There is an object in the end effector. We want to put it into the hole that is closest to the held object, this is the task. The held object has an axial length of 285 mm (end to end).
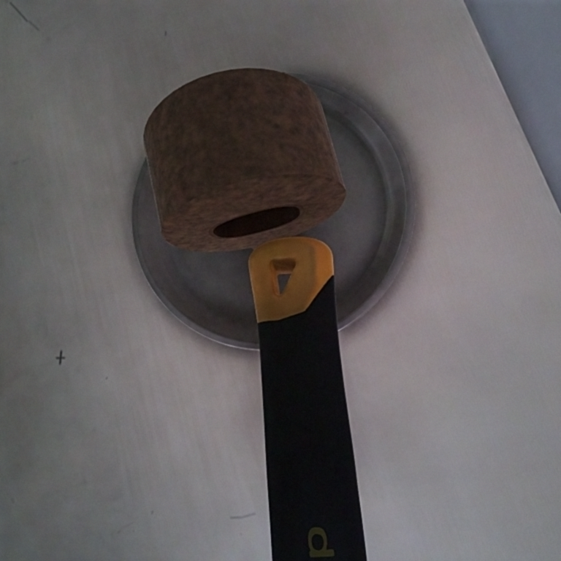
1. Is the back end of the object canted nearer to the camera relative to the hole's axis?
yes

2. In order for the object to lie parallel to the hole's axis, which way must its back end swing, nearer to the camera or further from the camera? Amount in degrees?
further, 8 degrees

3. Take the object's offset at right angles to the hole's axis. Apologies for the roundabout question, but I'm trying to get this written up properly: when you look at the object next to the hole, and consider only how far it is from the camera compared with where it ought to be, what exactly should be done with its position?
Move it farther from the camera

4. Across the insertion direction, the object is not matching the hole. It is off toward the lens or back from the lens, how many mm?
Toward the lens, 3.5 mm.

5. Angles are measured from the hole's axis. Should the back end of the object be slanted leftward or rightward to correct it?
It should be slanted rightward.

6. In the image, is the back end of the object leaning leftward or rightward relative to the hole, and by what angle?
Leftward, 9°
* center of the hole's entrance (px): (257, 223)
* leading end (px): (288, 243)
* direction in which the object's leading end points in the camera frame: [-0.07, -0.96, 0.26]
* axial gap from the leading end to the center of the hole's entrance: 13.8 mm
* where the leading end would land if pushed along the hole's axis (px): (281, 214)
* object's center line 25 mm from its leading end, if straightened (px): (302, 298)
